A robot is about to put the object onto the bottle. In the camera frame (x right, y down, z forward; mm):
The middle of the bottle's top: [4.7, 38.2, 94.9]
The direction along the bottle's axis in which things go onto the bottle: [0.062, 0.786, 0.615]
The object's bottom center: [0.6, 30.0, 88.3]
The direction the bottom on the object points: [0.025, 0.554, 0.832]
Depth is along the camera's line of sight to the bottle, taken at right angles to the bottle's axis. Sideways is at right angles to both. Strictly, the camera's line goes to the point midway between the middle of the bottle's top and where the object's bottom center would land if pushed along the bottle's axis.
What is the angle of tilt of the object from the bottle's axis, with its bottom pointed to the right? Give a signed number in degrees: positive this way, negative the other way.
-1

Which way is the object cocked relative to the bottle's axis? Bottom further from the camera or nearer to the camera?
further

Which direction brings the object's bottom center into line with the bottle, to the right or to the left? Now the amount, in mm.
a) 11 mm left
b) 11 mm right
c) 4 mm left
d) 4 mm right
d
